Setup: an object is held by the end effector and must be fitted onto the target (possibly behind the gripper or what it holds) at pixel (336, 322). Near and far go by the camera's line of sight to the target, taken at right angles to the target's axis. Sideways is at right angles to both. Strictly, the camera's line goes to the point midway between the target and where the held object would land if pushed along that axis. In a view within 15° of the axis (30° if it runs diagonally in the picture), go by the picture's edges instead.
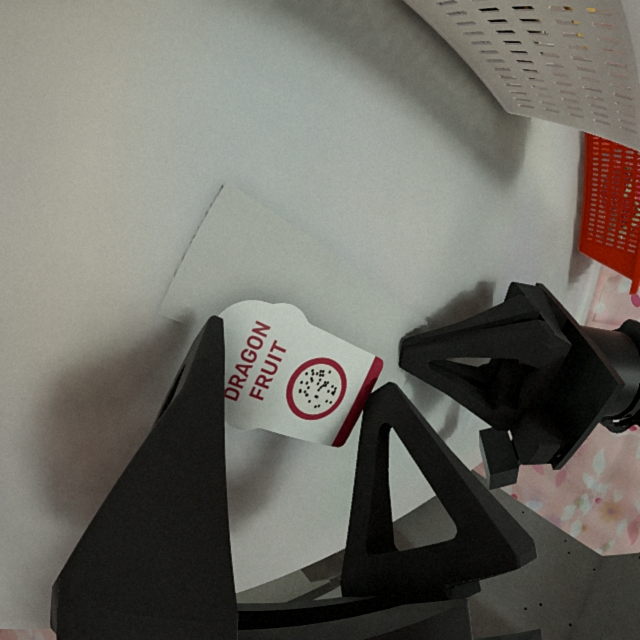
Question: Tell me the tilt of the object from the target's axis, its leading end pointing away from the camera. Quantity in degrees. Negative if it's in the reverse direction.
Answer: 15
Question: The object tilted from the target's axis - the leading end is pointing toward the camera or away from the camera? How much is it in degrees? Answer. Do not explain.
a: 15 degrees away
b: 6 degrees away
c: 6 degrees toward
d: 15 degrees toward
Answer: a
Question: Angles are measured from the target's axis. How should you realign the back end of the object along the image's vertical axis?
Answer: Tilt it down
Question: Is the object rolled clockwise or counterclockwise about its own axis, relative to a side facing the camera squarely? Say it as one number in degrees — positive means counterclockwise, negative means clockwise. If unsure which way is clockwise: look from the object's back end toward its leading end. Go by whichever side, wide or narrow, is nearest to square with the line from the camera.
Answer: 19
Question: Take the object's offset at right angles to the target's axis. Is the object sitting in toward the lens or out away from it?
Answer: in
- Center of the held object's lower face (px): [292, 379]
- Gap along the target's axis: 20.0 mm
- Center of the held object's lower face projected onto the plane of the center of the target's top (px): [266, 354]
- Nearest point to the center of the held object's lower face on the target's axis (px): [368, 340]
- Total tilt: 16 degrees
